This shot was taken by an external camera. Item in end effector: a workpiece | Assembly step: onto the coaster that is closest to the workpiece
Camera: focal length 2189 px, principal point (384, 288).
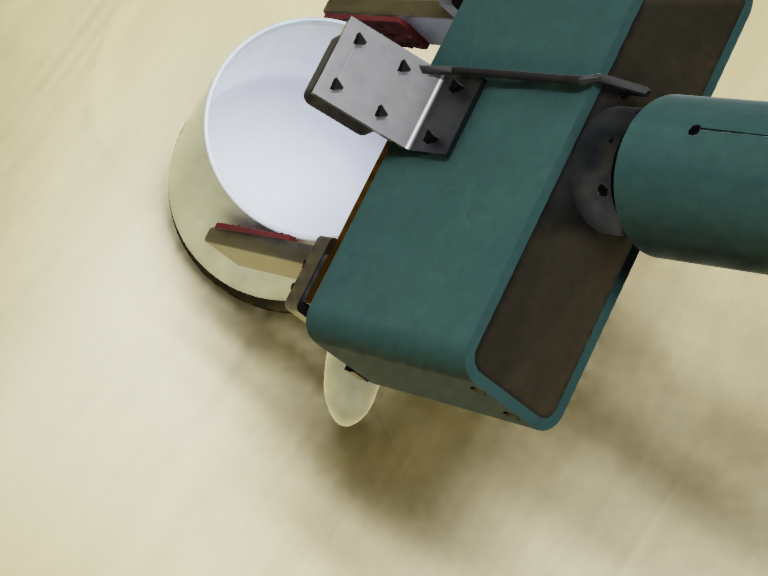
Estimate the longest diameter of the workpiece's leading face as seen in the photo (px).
231 px

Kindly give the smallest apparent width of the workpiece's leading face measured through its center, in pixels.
222 px

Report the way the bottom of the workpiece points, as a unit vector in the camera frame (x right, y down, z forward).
[-0.17, 0.17, 0.97]

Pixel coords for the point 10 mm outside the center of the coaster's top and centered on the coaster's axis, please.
(301, 175)

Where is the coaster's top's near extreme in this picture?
(308, 313)

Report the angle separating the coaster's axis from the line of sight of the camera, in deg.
17.7°

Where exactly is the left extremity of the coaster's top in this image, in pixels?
(167, 190)

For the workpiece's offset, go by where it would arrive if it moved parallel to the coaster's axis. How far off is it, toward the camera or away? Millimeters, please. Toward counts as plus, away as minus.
+4.4 mm

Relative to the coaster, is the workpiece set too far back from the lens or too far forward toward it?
Too far forward toward the lens, 4.4 mm.

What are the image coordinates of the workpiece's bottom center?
(283, 187)

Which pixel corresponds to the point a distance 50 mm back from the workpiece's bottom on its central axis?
(301, 156)

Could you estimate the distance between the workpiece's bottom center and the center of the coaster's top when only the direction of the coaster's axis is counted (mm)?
9.7 mm

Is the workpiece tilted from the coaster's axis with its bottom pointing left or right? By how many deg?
left, 8.3°

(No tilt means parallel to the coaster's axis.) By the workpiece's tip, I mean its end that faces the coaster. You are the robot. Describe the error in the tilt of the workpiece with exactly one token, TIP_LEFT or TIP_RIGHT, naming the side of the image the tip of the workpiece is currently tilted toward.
TIP_LEFT

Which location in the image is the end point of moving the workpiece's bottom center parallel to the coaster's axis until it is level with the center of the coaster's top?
(283, 195)

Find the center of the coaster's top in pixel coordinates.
(301, 183)

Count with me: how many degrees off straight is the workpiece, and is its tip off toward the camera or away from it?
5.5 degrees, away from the camera.

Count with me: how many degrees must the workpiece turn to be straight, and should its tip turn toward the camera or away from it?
5.5 degrees, toward the camera.
